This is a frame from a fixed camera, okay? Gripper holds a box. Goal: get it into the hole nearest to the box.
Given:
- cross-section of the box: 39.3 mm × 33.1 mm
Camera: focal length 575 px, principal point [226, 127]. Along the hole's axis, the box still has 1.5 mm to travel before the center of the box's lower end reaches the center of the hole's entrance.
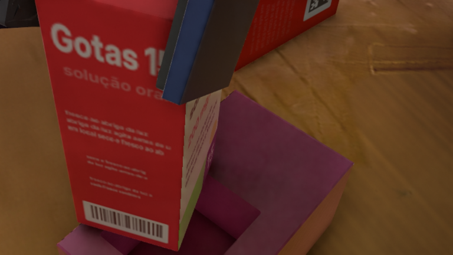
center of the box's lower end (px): [149, 187]
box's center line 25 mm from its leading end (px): [148, 138]
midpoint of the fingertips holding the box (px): [111, 51]
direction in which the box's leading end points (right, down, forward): [-0.09, 0.66, 0.75]
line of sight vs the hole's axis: 31 degrees
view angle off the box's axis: 35 degrees
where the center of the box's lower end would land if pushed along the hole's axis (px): [149, 190]
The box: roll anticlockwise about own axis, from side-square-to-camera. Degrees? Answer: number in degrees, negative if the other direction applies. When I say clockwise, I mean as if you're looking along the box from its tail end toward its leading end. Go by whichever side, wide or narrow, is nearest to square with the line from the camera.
-21
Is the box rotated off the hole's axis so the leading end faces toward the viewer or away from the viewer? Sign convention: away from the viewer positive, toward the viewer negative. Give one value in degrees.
-1
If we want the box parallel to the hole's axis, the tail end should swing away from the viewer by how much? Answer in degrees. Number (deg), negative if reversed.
-1
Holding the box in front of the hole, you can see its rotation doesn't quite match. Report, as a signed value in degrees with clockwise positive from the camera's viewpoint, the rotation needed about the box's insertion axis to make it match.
+23 degrees
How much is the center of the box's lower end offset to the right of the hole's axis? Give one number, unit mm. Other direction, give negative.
-10
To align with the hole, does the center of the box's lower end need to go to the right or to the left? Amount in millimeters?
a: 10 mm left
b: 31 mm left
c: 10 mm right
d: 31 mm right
c
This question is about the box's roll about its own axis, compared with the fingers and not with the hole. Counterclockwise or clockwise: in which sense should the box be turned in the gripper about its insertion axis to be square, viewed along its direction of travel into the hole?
Clockwise
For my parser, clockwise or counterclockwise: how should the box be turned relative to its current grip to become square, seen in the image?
clockwise
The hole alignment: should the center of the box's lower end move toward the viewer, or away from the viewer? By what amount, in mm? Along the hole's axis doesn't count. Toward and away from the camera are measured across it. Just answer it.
toward, 13 mm
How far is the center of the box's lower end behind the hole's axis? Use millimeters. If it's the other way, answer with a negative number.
13
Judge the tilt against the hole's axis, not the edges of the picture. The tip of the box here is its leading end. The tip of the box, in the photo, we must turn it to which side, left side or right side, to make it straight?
right
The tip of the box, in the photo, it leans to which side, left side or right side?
left
